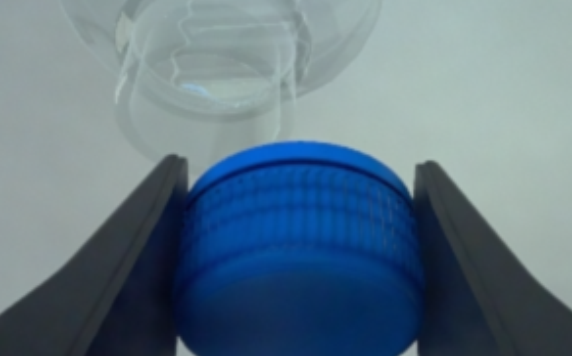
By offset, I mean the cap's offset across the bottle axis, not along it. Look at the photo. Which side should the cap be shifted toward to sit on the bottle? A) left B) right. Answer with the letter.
A
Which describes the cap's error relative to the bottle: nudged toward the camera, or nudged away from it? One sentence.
It's nudged away from the camera.
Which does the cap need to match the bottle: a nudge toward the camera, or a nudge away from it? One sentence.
It needs a nudge toward the camera.
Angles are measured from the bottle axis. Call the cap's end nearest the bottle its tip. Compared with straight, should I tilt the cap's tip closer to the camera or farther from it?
Farther from the camera.
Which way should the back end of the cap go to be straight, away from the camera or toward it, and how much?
Toward the camera, 3 degrees.
